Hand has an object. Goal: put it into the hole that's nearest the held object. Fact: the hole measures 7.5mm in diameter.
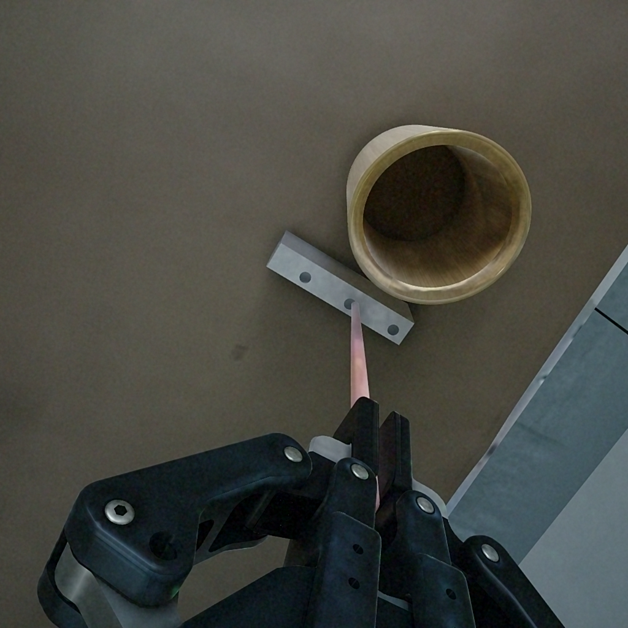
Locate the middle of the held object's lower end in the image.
[355, 304]

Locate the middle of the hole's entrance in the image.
[349, 304]

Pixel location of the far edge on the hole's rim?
[350, 309]

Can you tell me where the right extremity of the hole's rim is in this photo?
[355, 303]

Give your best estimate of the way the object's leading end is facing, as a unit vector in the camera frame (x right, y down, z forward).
[0.05, -0.26, 0.96]

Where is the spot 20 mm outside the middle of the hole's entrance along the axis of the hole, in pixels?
[350, 314]

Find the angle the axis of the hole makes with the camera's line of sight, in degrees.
18.0°

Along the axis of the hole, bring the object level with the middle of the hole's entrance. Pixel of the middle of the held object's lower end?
[355, 303]

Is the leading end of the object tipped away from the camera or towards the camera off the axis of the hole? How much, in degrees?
away, 3.9°

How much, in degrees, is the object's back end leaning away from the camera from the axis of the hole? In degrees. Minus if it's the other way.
-3.9

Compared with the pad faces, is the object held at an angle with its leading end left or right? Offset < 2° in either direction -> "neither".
neither

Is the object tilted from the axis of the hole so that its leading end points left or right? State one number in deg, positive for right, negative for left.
0.4
